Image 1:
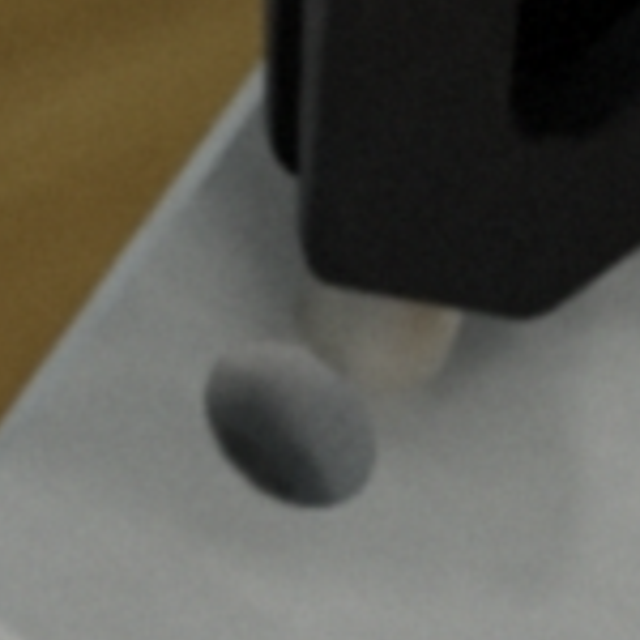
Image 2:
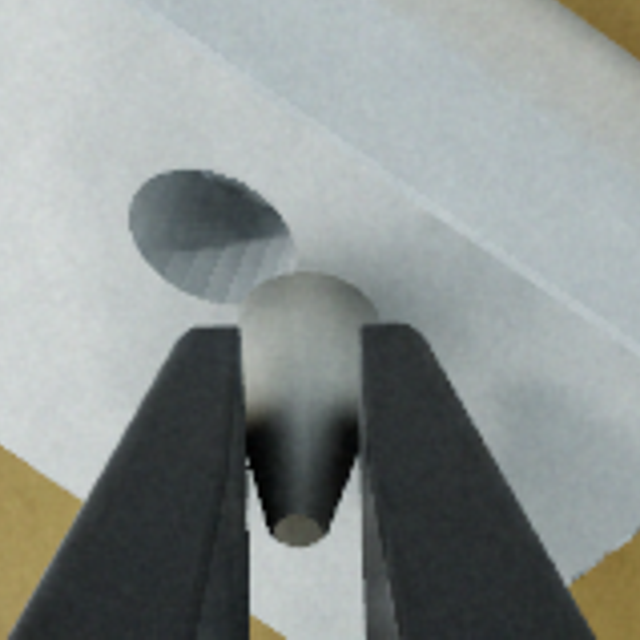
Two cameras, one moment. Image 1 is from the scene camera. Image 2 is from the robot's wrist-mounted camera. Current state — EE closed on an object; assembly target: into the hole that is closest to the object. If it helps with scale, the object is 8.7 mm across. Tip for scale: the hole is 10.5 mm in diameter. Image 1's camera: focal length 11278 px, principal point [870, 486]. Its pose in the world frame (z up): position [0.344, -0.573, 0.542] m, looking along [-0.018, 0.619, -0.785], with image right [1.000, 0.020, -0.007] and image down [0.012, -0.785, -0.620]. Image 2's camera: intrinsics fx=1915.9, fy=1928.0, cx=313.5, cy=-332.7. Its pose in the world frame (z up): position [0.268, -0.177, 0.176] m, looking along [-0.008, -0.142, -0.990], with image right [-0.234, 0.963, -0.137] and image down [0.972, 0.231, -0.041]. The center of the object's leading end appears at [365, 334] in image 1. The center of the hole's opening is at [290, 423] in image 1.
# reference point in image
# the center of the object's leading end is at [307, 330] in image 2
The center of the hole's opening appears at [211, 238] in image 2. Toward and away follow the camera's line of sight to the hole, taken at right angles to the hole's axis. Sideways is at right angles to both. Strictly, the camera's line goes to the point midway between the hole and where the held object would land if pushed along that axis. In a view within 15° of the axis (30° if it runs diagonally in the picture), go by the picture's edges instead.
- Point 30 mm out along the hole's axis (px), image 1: [560, 140]
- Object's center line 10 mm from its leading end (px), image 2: [300, 463]
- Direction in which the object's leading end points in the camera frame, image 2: [0.03, -0.41, 0.91]
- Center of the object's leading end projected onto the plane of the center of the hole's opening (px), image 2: [313, 314]
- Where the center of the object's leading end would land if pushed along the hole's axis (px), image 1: [355, 345]
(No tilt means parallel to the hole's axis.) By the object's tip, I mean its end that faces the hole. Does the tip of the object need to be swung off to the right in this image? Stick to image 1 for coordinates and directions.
No.
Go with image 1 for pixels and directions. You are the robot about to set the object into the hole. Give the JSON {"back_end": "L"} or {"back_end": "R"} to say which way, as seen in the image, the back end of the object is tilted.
{"back_end": "L"}
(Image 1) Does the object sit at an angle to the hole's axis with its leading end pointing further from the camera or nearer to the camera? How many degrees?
Nearer, 9 degrees
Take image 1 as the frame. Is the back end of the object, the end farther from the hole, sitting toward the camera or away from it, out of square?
Away from it
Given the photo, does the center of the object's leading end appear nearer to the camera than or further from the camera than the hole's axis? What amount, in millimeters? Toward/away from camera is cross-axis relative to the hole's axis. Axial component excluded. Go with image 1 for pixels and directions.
Further, 7.6 mm
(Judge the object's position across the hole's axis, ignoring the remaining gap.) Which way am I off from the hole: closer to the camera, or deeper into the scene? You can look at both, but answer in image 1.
Deeper into the scene.
